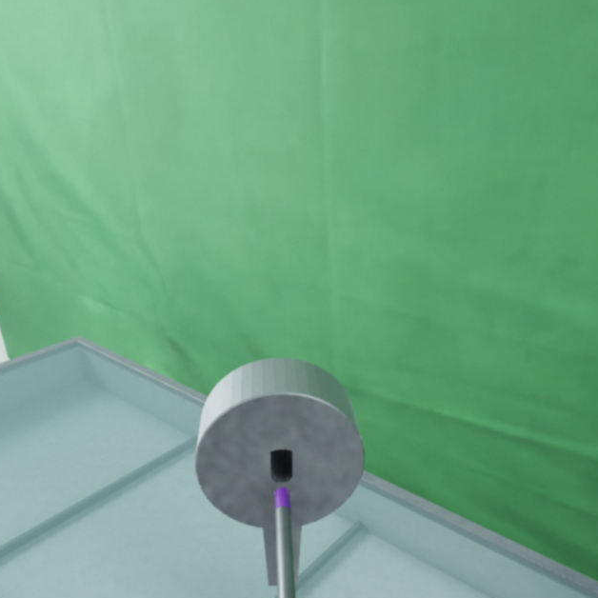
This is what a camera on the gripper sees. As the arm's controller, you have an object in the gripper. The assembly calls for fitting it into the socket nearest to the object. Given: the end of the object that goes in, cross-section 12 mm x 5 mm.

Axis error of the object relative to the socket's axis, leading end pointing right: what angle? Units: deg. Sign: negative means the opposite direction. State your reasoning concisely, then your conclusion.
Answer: Leading end at [283, 499]
30 mm back along its center line: [286, 563]
If it were straight, that would be at [287, 562]
The difference has a component of 1.1 px left
At about 3.23 px/mm, that's 1.1 / 3.23 = 0.3 mm
Its back end leans asin(0.3 / 30) = 1° that way, so its leading end points right
Final answer: 1
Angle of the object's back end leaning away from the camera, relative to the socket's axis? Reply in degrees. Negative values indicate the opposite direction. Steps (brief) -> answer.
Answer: If it were straight, the object would be seen about 40° from end-on
It's seen about 41° from end-on
Its back end leans 41 - 40 = 1° away from the camera, so its leading end points toward the camera
Final answer: 1
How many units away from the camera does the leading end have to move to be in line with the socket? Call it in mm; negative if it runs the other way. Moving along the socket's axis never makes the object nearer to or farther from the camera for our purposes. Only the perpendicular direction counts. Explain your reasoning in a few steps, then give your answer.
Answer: Leading end at [283, 499], socket at [281, 466]
Gap along the axis ≈ 12.2 mm
Pushed straight in, it lands at [281, 477]
Its miss has a component of 11.7 px away from the camera
Scale that way ≈ 2.16 px/mm
Offset = 11.7 / 2.16 = 5.4 mm
Final answer: -5.4
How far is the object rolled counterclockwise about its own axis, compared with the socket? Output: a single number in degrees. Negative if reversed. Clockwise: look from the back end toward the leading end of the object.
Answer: 5
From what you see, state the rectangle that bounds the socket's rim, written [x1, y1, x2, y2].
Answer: [270, 449, 292, 482]
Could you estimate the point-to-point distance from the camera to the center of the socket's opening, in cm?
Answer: 22.1 cm
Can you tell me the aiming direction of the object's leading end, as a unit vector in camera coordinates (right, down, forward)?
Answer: [-0.11, -0.49, 0.86]
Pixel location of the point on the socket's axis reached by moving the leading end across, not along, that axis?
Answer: [282, 487]
